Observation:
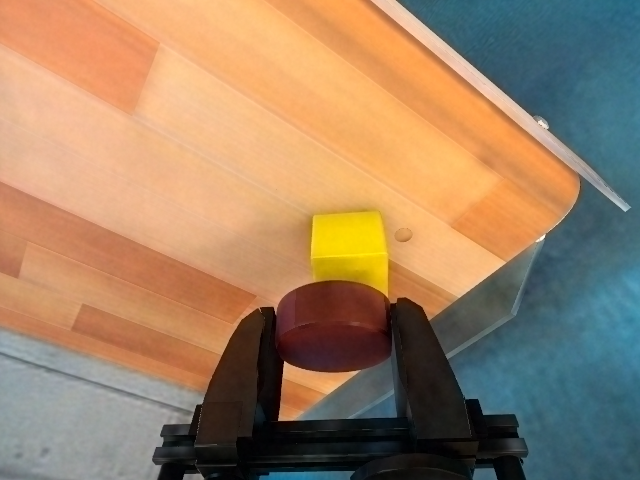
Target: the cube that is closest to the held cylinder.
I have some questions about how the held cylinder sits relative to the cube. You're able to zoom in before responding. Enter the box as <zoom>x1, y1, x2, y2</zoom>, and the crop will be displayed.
<zoom>250, 200, 450, 400</zoom>
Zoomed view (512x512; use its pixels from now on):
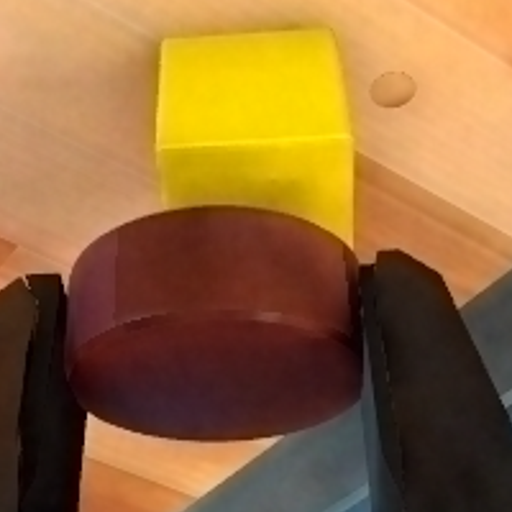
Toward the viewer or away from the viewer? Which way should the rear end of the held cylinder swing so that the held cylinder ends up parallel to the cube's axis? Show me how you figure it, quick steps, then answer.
If it were straight, the held cylinder would be seen about 49° from end-on
It's seen about 61° from end-on
Its rear end leans 61 - 49 = 12° away from the viewer, so its leading end points toward the viewer
So: toward
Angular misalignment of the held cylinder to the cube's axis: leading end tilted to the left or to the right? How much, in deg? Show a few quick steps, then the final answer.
Leading end at (215, 279)
10 mm back along its center line: (217, 343)
If it were straight, that would be at (216, 335)
The difference has a component of 0.3 px to the right
At about 7.27 px/mm, that's 0.3 / 7.27 = 0.0 mm
Its rear end leans asin(0.0 / 10) = 0° that way
So: 0 degrees
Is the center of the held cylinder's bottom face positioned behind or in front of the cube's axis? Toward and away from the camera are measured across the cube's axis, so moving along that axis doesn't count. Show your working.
Leading end at (215, 279), cube at (258, 213)
Gap along the axis ≈ 14.9 mm
Pushed straight on, it lands at (214, 205)
Its miss has a component of 9.3 px toward the viewer
Scale that way ≈ 4.52 px/mm
Offset = 9.3 / 4.52 = 2.1 mm
So: in front
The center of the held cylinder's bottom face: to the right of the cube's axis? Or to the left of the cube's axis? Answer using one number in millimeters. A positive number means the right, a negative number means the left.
-6.8
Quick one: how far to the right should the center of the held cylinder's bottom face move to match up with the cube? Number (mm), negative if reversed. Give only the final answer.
6.8
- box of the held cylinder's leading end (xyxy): [70, 199, 361, 343]
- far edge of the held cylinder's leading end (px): (220, 343)
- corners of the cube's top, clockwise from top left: (155, 150), (355, 139), (351, 270), (173, 278)
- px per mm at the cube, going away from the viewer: 4.5
